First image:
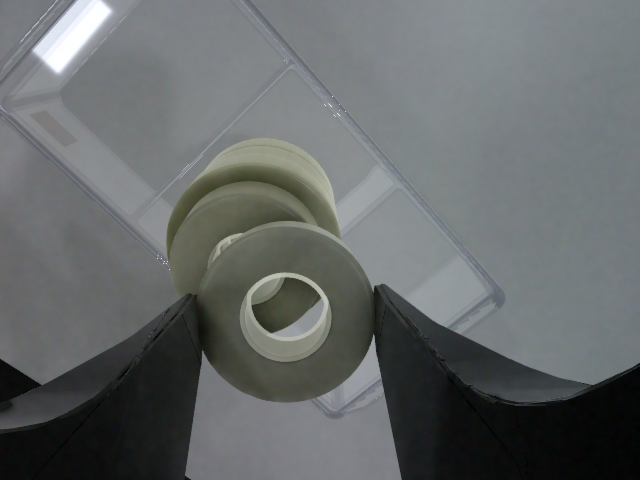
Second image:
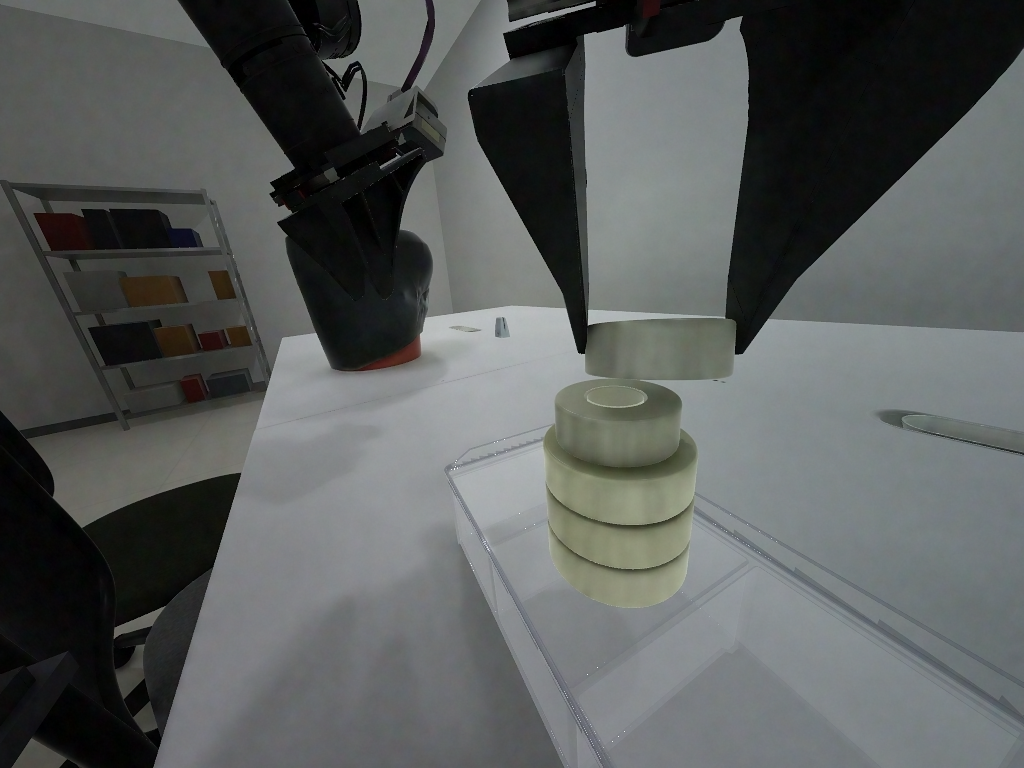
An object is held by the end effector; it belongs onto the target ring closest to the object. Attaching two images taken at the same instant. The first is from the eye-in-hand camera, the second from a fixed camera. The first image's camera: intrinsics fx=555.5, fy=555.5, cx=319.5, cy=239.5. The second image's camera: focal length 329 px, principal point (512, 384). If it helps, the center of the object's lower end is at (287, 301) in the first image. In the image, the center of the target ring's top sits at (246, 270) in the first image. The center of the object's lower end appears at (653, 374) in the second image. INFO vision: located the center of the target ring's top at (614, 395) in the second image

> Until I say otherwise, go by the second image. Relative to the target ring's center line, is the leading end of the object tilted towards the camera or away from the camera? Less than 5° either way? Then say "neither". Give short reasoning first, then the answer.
If it were straight, the object would be seen about 73° from end-on
It's seen about 85° from end-on
Its tail end leans 85 - 73 = 12° away from the camera, so its leading end points towards the camera
=> towards
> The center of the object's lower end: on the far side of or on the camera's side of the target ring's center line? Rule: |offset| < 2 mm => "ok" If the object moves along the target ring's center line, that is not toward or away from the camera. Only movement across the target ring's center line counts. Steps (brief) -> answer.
The second image: leading end at (653, 374), target ring at (614, 395)
The first image: leading end at (287, 301), target ring at (246, 270)
Let g be the gap along the axis, d the offset away from the second image's camera, and s the offset to the right in the second image
s ≈ 13.1 mm
In the second image it looks 7.8 mm out along the axis: 0.94 g + 0.35 d - 0.02 s = 7.8
In the first image it looks 5.9 mm out along the axis: 0.4 g - 0.9 d - 0.2 s = 5.9
Solving: g = 10.4 mm, d = -4.9 mm
=> camera's side
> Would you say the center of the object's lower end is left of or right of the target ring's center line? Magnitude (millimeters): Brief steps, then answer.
Leading end at (653, 374), target ring at (614, 395)
Gap along the axis ≈ 10.5 mm
Pushed straight on, it lands at (651, 401)
Its miss has a component of 36.9 px right
Scale that way ≈ 2.81 px/mm
Offset = 36.9 / 2.81 = 13.1 mm
=> right, 13.1 mm
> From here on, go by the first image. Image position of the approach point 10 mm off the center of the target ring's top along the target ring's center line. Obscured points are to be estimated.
(243, 283)
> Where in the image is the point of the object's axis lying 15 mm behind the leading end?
(286, 314)
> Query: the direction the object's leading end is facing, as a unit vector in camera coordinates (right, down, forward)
[-0.03, -0.13, 0.99]
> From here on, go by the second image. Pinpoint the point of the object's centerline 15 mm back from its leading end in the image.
(654, 331)
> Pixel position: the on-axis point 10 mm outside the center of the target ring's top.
(615, 371)
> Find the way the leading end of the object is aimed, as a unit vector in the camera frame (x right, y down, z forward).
[0.01, 0.99, 0.11]
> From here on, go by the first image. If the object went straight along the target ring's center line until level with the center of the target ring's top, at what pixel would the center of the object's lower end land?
(288, 286)
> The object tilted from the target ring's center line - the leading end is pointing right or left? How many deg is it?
right, 2°
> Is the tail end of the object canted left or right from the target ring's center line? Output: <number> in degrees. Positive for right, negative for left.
-2
